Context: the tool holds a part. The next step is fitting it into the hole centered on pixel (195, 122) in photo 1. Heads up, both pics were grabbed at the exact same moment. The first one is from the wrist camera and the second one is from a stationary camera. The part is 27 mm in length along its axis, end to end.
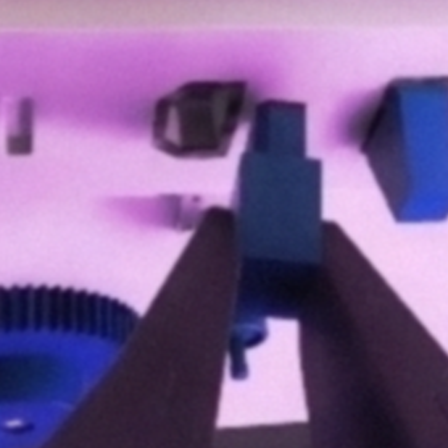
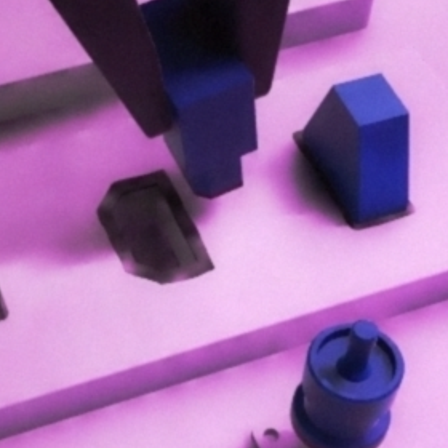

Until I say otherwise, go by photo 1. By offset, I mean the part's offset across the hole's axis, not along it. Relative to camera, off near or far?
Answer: Near

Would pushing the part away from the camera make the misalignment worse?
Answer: No

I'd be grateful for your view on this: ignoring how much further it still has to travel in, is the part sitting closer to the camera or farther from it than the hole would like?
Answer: closer

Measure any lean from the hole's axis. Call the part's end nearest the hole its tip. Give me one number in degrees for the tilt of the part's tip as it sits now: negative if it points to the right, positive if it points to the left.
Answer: -10°

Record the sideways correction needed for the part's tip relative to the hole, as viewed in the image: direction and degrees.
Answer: Left, 10°

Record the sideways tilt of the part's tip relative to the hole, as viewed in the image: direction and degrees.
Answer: Right, 10°

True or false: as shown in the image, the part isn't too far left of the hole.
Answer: True

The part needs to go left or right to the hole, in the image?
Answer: Left

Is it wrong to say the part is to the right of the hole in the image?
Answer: No
